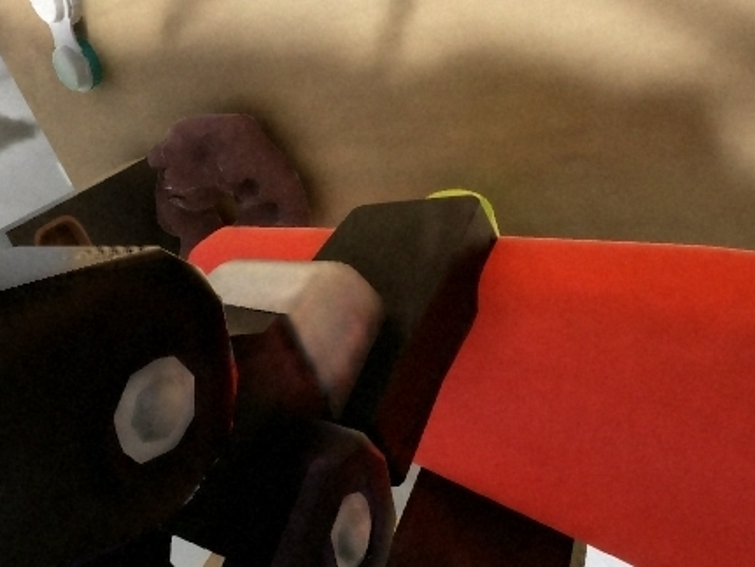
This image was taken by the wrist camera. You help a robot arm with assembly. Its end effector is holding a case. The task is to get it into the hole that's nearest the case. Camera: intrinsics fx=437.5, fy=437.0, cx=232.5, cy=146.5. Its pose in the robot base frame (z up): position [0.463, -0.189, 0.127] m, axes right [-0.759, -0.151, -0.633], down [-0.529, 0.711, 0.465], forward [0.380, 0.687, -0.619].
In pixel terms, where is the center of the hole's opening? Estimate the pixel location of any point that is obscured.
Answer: [73, 263]
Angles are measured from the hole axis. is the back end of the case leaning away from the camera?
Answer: no
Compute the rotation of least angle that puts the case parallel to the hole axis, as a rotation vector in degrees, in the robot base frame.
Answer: [3, -3, -1]
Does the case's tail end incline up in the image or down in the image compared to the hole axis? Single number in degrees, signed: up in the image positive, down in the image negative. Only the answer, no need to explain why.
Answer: -3
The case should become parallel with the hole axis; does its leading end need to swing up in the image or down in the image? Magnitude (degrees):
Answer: 3° down
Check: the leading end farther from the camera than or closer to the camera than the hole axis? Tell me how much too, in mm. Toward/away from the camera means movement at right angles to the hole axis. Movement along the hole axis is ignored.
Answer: 0.7 mm closer
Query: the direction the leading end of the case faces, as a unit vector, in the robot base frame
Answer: [0.67, 0.74, -0.08]
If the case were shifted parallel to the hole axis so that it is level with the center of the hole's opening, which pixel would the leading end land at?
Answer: [69, 274]
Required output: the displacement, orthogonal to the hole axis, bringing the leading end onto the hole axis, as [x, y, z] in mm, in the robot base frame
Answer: [2.5, -2.3, -4.5]
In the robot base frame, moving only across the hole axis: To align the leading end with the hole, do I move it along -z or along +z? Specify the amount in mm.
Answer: 4.5 mm -z
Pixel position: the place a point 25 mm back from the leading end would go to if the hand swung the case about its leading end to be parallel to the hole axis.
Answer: [310, 315]
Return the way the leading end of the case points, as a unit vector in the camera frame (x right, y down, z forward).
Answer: [-0.57, 0.14, 0.81]
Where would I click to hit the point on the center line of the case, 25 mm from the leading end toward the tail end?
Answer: [305, 320]
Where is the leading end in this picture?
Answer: [239, 303]
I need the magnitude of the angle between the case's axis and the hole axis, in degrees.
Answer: 4
